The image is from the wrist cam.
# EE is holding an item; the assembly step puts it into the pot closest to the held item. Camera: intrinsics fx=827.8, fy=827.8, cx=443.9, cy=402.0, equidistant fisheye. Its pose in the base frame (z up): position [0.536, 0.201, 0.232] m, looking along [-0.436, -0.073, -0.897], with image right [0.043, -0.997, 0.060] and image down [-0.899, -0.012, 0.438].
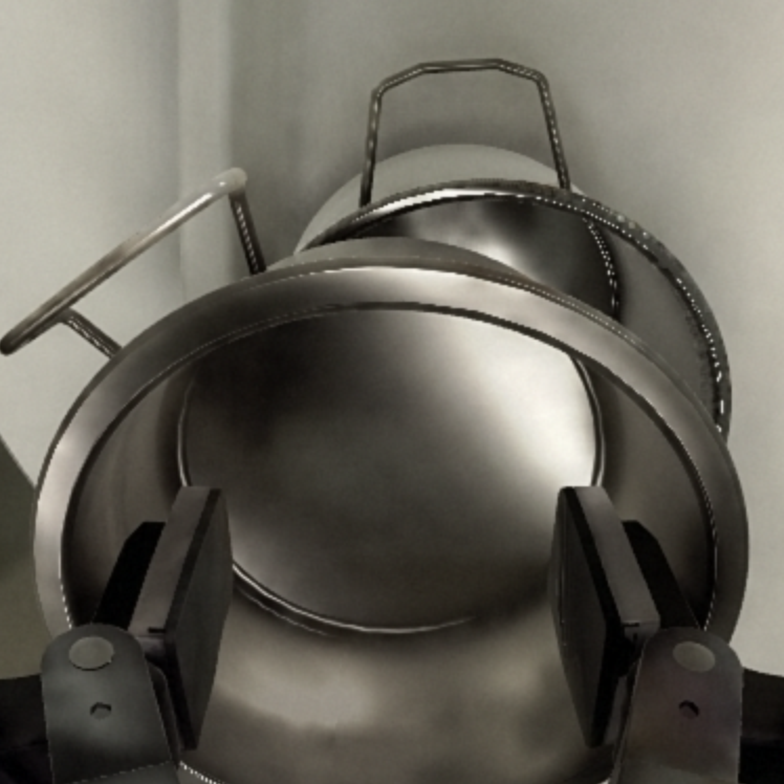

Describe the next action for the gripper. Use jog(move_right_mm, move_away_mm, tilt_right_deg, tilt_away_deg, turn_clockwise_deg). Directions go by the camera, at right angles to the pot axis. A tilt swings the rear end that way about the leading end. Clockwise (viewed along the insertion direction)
jog(17.2, -0.8, 0, 1, 0)
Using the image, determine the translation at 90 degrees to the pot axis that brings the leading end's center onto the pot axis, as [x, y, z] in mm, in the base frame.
[3.0, -16.9, 0.0]
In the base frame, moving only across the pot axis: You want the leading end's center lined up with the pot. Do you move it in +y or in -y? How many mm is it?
-y, 16.9 mm
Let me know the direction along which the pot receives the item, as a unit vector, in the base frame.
[0.00, 0.00, -1.00]
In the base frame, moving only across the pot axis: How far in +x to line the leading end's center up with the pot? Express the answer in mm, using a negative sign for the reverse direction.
3.0
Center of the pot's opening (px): (482, 443)
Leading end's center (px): (390, 464)
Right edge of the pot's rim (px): (717, 417)
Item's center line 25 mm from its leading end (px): (389, 544)
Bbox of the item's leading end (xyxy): [165, 241, 614, 636]
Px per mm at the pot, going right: 5.5
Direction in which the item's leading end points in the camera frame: [-0.05, -0.43, 0.90]
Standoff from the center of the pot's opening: 2.8 mm
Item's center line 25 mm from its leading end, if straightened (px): (390, 546)
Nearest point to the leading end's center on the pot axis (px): (484, 451)
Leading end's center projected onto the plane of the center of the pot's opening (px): (390, 456)
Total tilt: 0.8°
